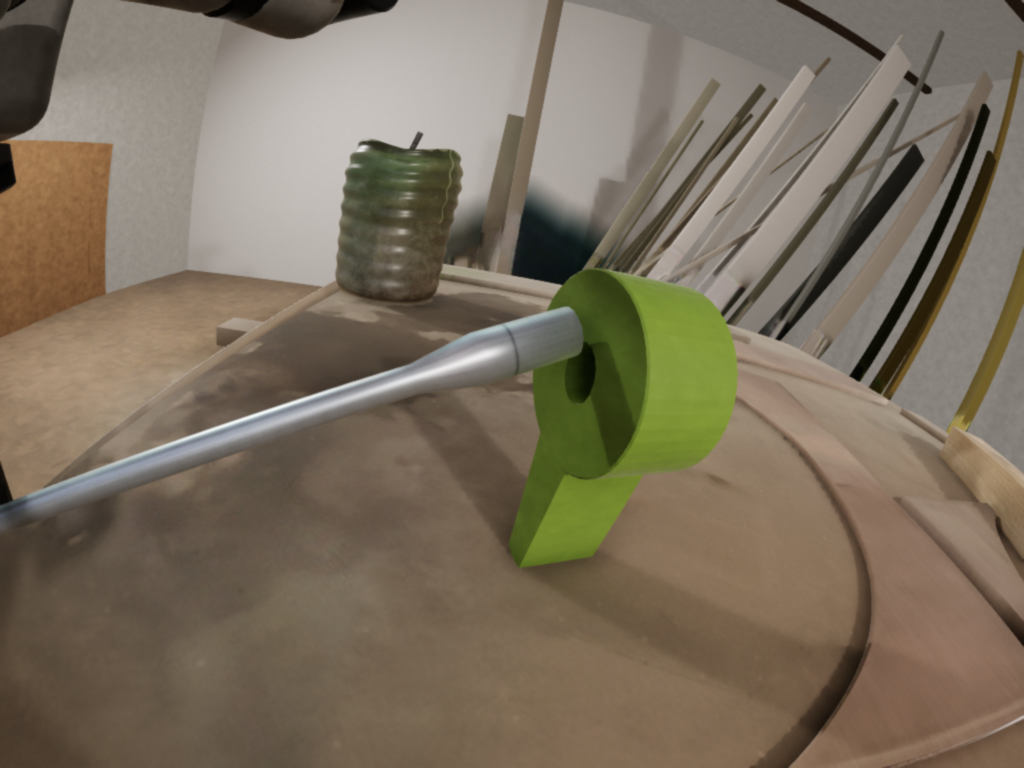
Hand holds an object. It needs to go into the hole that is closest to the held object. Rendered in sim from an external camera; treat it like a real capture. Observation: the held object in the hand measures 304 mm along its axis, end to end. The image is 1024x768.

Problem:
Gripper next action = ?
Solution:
Tilt the object's tail end 20.8 deg toward the top of the picture, pivoting on its leading end. Move the object 12.3 mm toward the bottom of the picture and 1.7 mm further from the camera. Then slide it straight in.
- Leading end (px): (571, 331)
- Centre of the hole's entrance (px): (579, 373)
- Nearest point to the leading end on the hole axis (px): (565, 372)
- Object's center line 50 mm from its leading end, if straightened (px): (399, 315)
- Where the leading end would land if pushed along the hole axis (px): (585, 332)
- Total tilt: 20.8 deg
